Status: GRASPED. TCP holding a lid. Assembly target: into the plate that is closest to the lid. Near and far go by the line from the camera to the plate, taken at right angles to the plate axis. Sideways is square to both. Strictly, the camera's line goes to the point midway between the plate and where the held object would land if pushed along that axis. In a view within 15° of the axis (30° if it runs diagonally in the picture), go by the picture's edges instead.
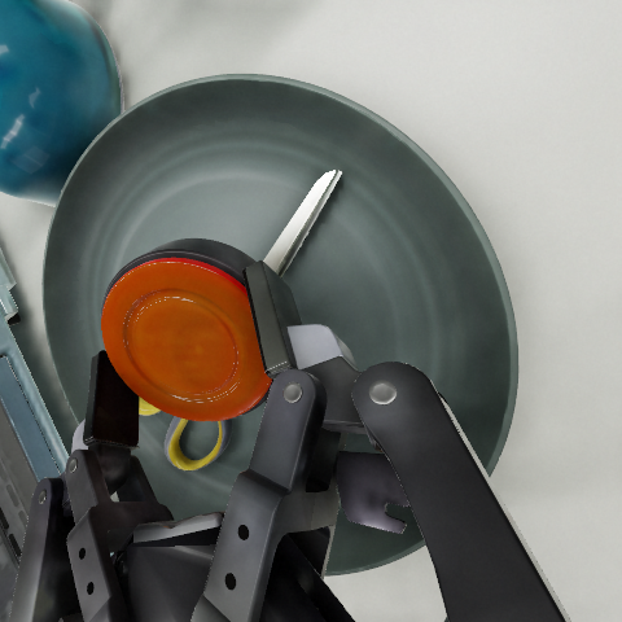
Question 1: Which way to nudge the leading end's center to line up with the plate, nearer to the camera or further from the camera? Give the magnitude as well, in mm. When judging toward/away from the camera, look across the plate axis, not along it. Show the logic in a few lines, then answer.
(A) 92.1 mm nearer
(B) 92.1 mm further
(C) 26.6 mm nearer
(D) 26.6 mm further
Leading end at [201, 323], plate at [195, 354]
Gap along the axis ≈ 19.2 mm
Pushed straight in, it lands at [222, 313]
Its miss has a component of 43.9 px nearer to the camera
Scale that way ≈ 1.65 px/mm
Offset = 43.9 / 1.65 = 26.6 mm
Final answer: D
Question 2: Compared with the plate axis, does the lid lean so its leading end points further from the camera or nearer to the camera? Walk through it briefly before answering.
Leading end at [201, 323]
20 mm back along its center line: [185, 345]
If it were straight, that would be at [174, 336]
The difference has a component of 3.4 px nearer to the camera
At about 2.06 px/mm, that's 3.4 / 2.06 = 1.7 mm
Its back end leans asin(1.7 / 20) = 5° that way, so its leading end points further from the camera
Final answer: further
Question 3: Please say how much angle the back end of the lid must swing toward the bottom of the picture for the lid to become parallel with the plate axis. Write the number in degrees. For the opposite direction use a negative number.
-15
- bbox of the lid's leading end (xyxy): [125, 237, 290, 393]
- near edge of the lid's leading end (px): [274, 278]
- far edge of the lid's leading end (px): [145, 358]
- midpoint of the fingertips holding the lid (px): [178, 305]
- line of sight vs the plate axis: 38°
